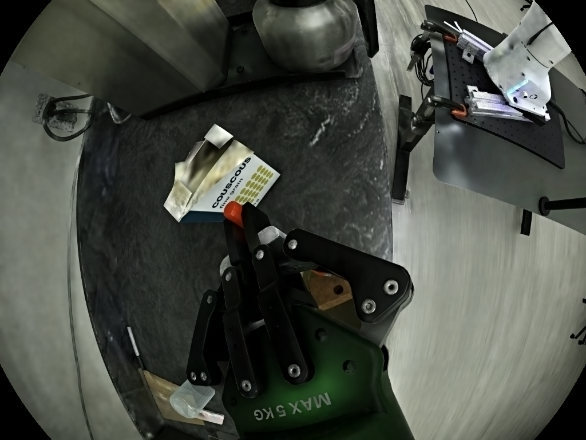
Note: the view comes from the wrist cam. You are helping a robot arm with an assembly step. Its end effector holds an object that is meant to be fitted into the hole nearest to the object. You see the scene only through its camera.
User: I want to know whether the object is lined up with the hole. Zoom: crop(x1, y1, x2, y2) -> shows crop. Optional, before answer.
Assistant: crop(300, 230, 400, 330)
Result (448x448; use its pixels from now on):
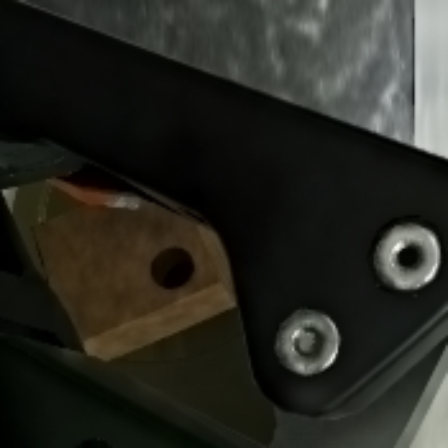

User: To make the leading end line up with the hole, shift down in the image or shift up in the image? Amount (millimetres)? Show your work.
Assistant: Leading end at x=140, y=207, hole at x=172, y=267
Gap along the axis ≈ 28.6 mm
Pushed straight in, it lands at x=170, y=248
Its miss has a component of 19.5 px up in the image
Scale that way ≈ 3.39 px/mm
Offset = 19.5 / 3.39 = 5.8 mm
=> Down, 5.8 mm

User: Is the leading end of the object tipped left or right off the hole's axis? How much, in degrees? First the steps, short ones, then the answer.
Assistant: Leading end at x=140, y=207
10 mm back along its center line: x=122, y=195
If it were straight, that would be at x=128, y=190
The difference has a component of 6.3 px left
At about 4.1 px/mm, that's 6.3 / 4.1 = 1.5 mm
Its back end leans asin(1.5 / 10) = 9° that way, so its leading end points right
=> Right, 9°
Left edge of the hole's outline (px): x=150, y=272
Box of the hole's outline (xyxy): [150, 247, 193, 288]
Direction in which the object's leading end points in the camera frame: [0.55, 0.46, 0.69]
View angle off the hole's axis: 25°
